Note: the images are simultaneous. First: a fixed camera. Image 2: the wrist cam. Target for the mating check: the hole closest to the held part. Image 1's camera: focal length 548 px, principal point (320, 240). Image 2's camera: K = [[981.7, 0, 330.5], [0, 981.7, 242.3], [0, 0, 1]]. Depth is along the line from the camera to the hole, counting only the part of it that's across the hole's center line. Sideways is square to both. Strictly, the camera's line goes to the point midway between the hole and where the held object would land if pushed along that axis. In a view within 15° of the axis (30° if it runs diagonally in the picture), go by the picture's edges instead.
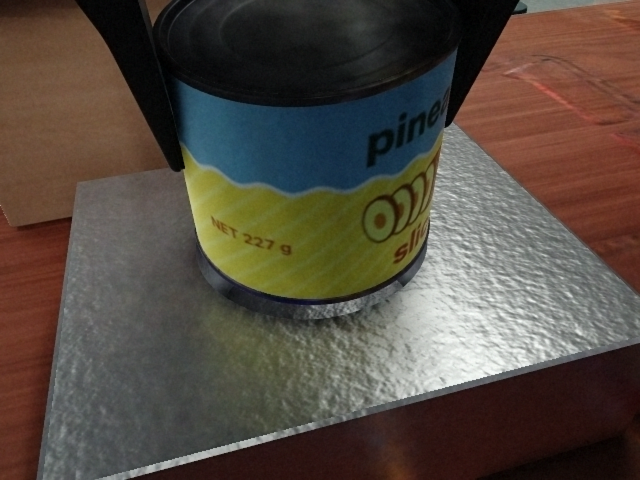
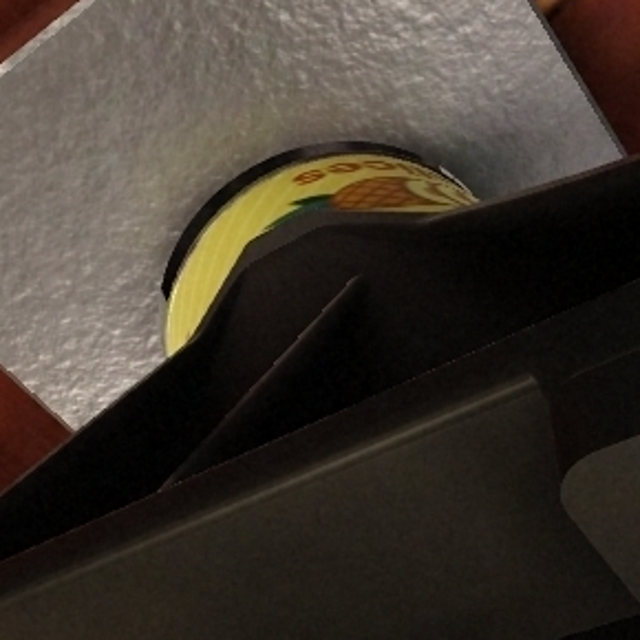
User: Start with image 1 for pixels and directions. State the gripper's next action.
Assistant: Swing the held part's tail end 6.1° away from the camera, pivoting on its leading end. Then guide it straight in.
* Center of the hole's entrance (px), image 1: (311, 234)
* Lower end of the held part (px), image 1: (312, 215)
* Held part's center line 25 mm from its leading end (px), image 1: (310, 139)
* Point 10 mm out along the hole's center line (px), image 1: (310, 206)
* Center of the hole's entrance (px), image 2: (338, 309)
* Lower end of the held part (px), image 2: (344, 324)
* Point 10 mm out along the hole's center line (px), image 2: (349, 334)
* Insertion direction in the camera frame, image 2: [-0.20, -0.38, 0.90]
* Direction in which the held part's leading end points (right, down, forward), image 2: [-0.28, -0.32, 0.91]
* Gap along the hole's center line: 7 mm
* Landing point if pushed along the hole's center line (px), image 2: (336, 307)
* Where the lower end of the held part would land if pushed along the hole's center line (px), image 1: (313, 234)
